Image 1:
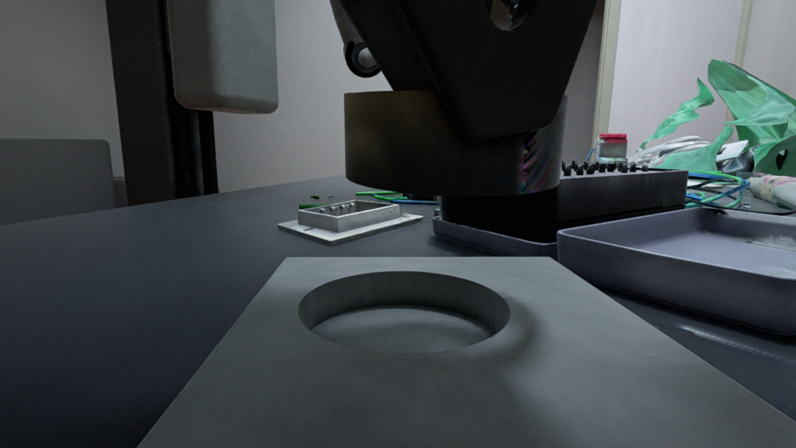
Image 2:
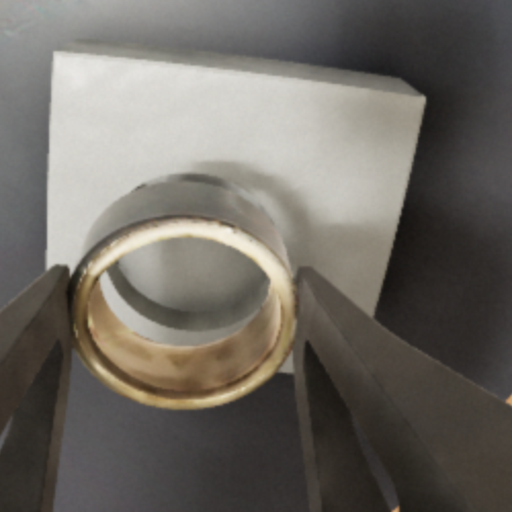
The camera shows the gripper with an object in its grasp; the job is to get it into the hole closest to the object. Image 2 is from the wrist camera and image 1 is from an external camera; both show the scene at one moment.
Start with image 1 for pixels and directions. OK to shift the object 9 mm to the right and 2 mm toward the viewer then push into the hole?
No. That move goes the wrong way. Tilt the object's tail end 4.7 degrees away from the viewer, pivoting on its leading end. Move the object 9 mm to the left and 2 mm toward the viewer. Then guide it straight in.
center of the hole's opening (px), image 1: [404, 302]
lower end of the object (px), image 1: [450, 174]
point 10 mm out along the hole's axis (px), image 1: [404, 259]
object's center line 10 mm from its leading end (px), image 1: [452, 127]
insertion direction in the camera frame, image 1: [-0.01, 0.98, 0.19]
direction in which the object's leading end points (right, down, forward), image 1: [-0.01, 0.96, 0.27]
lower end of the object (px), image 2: [183, 278]
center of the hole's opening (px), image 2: [191, 257]
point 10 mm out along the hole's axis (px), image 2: [188, 275]
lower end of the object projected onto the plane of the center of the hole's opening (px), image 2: [192, 223]
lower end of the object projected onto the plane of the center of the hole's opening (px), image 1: [446, 300]
